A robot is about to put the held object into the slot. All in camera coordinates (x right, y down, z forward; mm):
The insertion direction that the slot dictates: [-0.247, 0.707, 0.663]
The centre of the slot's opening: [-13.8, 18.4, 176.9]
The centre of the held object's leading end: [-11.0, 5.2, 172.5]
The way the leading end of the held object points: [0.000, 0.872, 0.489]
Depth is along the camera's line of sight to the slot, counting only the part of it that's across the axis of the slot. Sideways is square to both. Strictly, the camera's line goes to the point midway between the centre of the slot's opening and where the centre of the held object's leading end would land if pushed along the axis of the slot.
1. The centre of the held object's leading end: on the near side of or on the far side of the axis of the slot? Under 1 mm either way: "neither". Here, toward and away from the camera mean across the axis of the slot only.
far side

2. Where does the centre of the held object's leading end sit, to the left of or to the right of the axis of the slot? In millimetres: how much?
left, 1.4 mm

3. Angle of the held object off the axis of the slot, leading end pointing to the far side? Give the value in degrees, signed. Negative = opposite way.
-12

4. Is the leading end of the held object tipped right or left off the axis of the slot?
right
